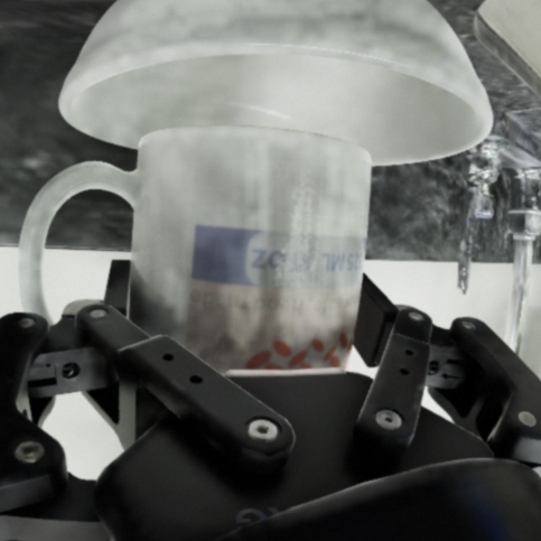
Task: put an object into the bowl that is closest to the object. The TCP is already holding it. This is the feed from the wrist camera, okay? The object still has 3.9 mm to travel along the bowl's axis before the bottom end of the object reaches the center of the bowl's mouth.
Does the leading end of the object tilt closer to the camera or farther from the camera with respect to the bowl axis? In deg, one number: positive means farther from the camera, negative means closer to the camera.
-2
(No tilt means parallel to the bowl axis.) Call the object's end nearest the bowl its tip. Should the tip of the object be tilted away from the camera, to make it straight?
Yes
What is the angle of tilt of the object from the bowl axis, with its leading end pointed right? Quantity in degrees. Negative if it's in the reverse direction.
1
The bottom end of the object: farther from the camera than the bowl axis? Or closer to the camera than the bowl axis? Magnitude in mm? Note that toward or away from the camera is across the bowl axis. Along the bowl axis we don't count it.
farther, 7.7 mm
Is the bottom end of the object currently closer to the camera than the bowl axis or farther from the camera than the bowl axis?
farther
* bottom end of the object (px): [255, 148]
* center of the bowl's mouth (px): [275, 133]
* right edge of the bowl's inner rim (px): [461, 150]
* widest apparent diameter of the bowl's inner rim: 410 px
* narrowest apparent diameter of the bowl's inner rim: 108 px
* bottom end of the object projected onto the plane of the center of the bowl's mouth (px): [255, 137]
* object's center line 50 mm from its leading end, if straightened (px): [246, 290]
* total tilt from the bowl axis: 2°
